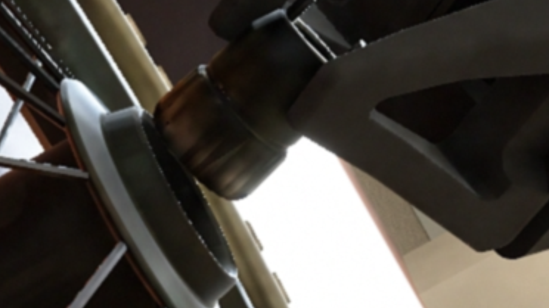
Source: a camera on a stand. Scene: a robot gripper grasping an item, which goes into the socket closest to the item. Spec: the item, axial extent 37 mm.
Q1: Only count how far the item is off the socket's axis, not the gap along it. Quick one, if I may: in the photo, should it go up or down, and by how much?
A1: Down, 5.2 mm
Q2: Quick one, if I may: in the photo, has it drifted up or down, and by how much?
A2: Up, 5.2 mm
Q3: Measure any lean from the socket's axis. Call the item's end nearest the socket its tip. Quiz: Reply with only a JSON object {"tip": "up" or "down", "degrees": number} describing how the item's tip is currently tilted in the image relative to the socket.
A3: {"tip": "down", "degrees": 14}
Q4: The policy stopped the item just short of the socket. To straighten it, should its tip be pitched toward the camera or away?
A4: Its tip should be pitched toward the camera.
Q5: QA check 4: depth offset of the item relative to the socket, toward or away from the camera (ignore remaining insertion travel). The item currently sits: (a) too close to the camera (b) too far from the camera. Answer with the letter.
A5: a
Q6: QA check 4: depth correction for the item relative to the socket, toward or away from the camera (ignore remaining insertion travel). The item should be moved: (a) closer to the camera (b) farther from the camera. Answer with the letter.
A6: b
